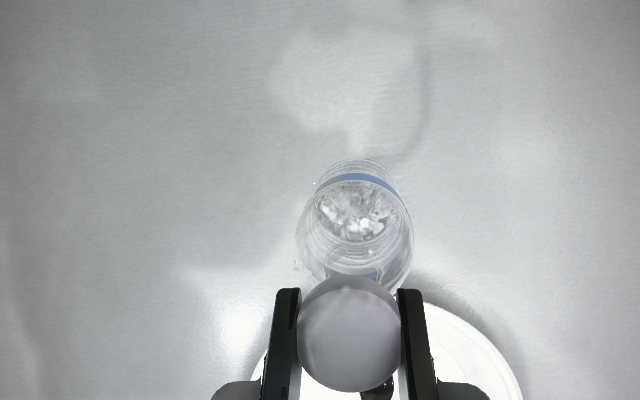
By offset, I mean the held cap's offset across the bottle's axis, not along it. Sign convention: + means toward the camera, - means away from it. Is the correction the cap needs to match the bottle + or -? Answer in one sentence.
The correction is -.
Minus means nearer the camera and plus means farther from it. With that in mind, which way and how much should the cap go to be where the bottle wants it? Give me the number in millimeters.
+6.8 mm
